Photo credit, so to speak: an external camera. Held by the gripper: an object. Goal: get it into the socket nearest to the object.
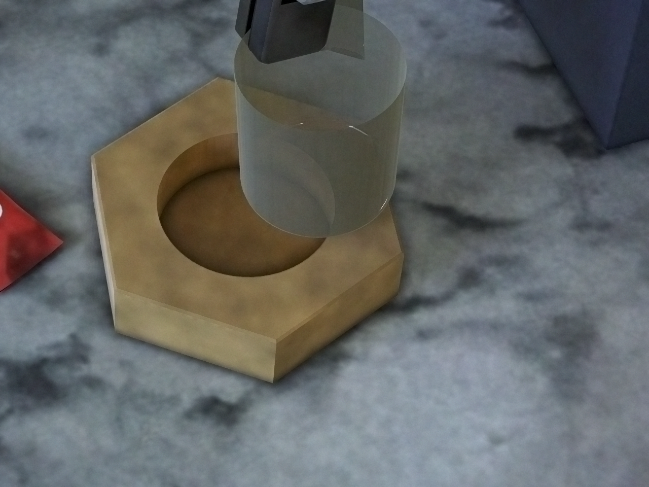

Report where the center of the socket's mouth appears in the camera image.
(246, 203)

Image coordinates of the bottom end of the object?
(317, 180)

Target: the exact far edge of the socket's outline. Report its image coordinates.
(252, 132)

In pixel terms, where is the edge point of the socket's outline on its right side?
(335, 210)

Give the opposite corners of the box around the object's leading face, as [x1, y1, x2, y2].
[241, 122, 394, 240]

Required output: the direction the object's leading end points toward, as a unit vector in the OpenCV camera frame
[-0.01, 0.61, 0.79]

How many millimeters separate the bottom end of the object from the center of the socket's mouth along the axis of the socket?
3 mm

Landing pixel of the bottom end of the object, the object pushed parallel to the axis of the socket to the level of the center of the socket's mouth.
(317, 185)

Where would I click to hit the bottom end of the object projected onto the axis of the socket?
(246, 197)

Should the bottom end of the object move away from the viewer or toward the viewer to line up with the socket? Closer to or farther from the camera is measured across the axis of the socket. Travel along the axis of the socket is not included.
Toward

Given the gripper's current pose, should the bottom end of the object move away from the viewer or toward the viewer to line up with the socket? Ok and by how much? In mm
Toward, 8 mm

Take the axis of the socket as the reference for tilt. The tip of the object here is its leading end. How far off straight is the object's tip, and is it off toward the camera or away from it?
2°, toward the camera

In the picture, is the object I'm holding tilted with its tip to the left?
No

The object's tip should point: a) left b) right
a

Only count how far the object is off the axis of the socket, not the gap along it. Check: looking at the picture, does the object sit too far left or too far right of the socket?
Too far right

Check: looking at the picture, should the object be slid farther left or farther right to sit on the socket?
Farther left

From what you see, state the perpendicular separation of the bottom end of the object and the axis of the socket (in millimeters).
21 mm
